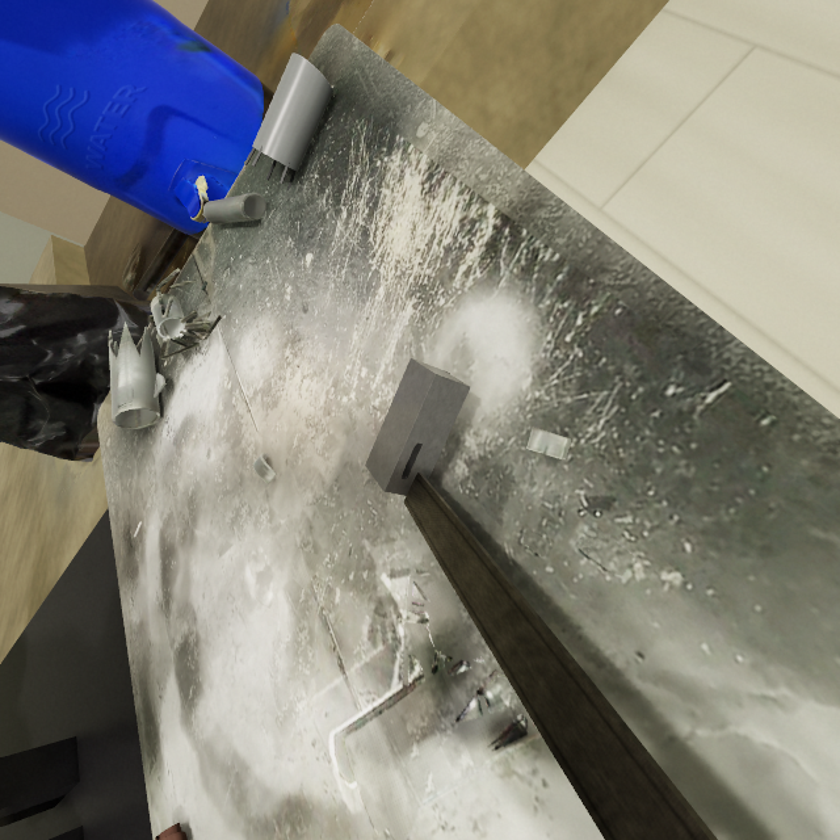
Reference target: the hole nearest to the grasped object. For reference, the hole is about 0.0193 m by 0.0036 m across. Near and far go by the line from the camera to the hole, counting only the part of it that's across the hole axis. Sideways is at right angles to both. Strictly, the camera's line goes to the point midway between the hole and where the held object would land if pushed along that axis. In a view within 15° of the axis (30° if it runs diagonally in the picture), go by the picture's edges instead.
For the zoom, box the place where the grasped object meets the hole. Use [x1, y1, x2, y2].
[340, 400, 500, 560]
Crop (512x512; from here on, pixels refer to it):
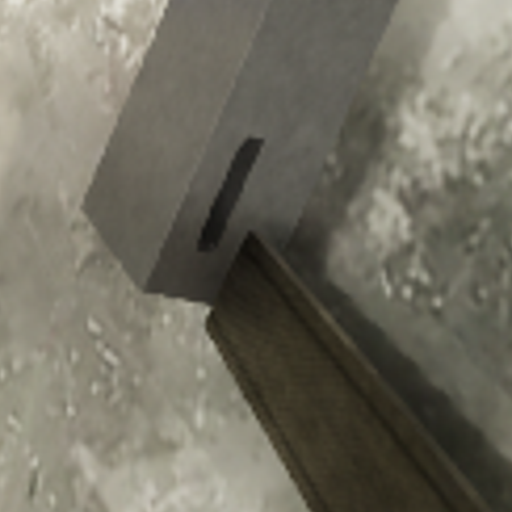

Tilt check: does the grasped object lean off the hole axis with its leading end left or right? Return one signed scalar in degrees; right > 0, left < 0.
3

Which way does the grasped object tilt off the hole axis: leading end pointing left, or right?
Right

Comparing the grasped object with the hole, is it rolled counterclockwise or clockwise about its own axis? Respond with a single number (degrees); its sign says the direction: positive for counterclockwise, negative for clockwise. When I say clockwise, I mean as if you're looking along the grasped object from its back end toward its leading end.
0

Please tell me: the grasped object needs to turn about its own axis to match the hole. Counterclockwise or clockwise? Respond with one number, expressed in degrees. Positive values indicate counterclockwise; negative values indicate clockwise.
0

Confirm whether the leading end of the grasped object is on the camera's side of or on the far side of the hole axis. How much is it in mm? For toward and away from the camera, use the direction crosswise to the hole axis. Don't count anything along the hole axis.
Far side, 10.4 mm

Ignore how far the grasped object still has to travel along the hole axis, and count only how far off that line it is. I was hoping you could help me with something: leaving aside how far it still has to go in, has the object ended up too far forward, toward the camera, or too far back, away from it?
back

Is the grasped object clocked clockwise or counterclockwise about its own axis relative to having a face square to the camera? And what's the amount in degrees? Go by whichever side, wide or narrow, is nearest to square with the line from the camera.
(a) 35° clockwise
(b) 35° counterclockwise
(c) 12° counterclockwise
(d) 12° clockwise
b

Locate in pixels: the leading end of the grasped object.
[231, 279]

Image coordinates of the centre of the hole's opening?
[228, 195]

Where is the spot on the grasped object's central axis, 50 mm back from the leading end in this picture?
[373, 486]

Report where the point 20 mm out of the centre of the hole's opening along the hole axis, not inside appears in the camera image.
[286, 258]

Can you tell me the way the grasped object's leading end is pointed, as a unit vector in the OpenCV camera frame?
[-0.36, -0.39, 0.85]

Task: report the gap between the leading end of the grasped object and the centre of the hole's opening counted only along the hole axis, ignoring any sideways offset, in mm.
2.4 mm

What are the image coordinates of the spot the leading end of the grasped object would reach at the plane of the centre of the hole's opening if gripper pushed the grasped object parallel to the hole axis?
[224, 272]
